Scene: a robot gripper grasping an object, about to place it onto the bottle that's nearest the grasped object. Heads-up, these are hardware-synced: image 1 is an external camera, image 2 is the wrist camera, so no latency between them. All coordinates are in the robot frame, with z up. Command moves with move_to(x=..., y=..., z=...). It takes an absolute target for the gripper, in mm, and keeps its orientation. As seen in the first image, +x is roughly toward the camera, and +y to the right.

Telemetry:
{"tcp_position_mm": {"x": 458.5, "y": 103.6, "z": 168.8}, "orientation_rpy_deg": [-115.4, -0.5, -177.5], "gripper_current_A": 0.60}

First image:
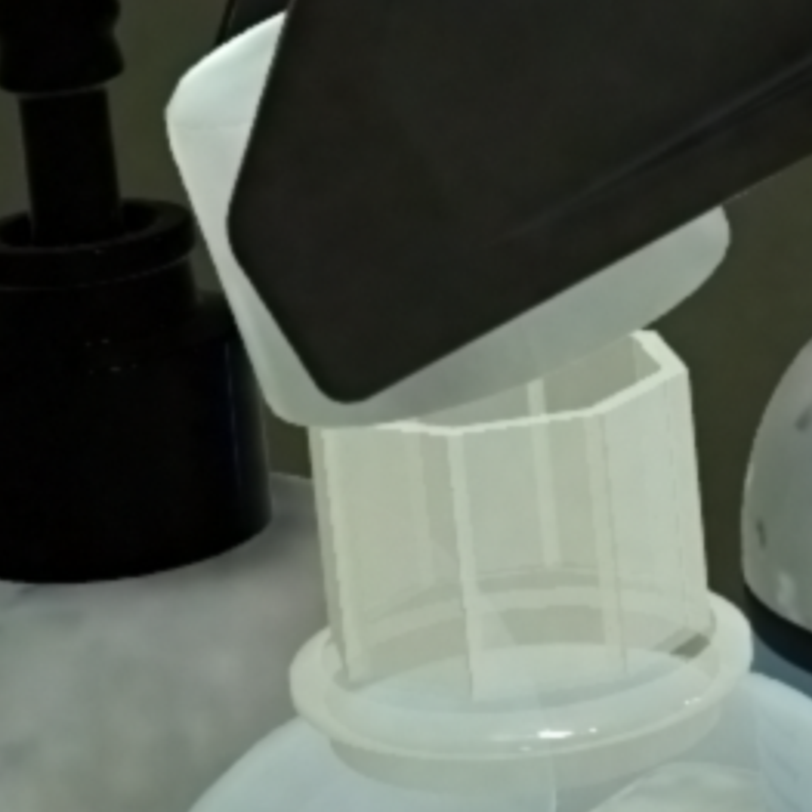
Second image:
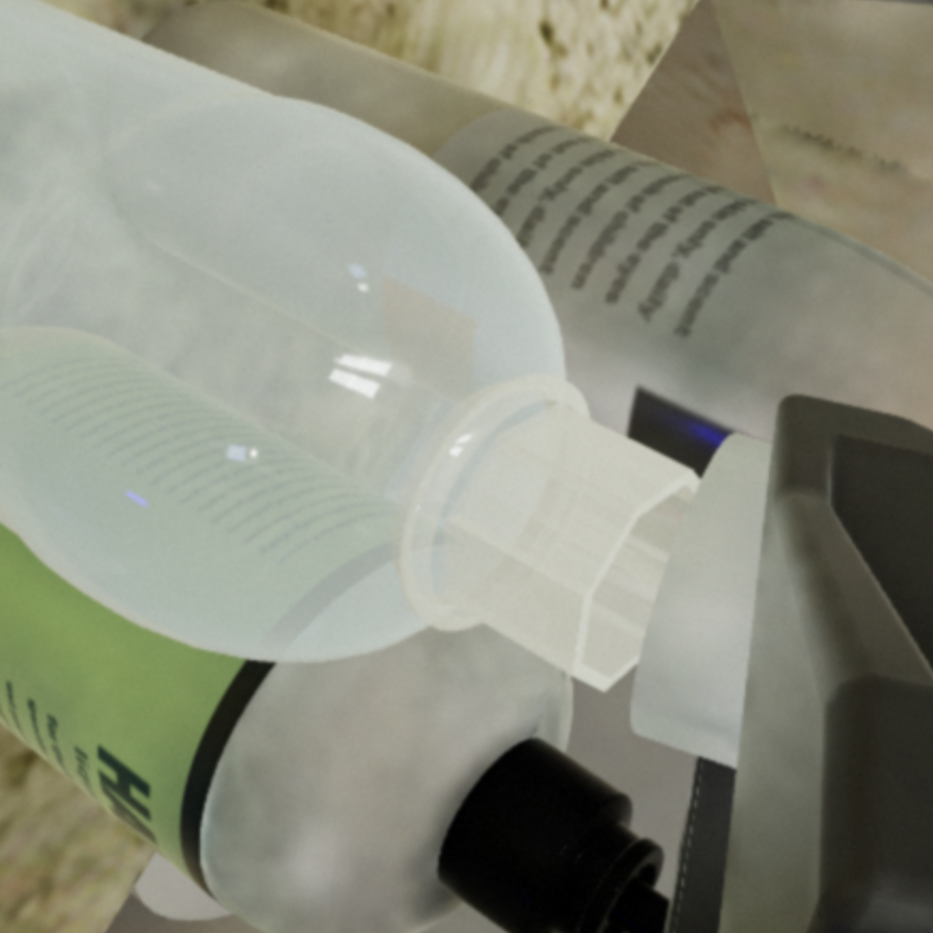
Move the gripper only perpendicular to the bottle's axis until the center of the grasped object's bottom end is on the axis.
move_to(x=455.9, y=103.0, z=168.8)
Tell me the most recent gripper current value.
0.60 A
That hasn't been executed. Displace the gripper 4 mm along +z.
move_to(x=458.5, y=103.6, z=172.8)
